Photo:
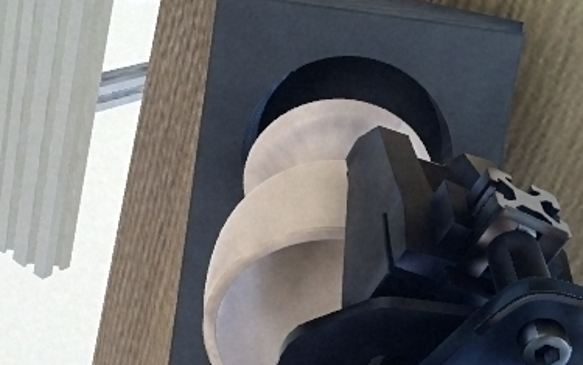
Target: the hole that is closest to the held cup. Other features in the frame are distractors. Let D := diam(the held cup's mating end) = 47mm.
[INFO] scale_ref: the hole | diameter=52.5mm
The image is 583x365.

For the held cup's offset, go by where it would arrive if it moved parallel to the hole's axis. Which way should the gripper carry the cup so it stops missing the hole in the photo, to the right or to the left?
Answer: It should carry it to the right.
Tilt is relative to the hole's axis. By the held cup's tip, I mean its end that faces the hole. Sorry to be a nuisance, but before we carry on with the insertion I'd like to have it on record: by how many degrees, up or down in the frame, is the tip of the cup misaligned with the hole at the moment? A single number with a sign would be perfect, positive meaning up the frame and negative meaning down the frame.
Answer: +20°
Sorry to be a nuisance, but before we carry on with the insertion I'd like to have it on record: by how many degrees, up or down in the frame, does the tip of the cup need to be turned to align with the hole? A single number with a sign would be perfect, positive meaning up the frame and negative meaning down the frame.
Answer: -20°
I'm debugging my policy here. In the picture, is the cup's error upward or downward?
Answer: Downward
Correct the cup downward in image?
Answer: No
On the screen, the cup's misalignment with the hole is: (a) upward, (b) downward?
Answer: (b) downward
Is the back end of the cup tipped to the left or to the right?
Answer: right
